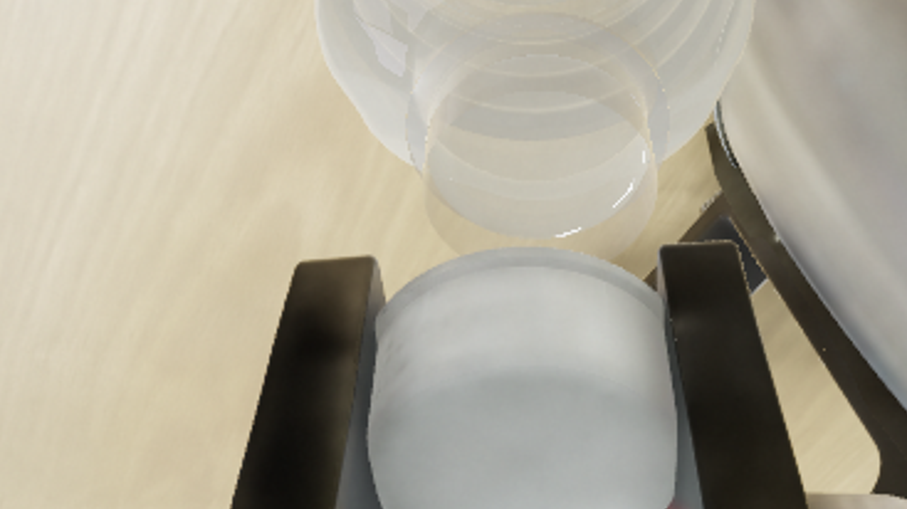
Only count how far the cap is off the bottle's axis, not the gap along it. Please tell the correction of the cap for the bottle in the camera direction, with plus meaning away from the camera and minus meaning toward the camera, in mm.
-4.3 mm

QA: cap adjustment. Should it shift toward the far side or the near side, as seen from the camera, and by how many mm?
Near side, 4.3 mm

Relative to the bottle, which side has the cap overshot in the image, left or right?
Left

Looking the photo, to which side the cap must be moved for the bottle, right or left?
Right
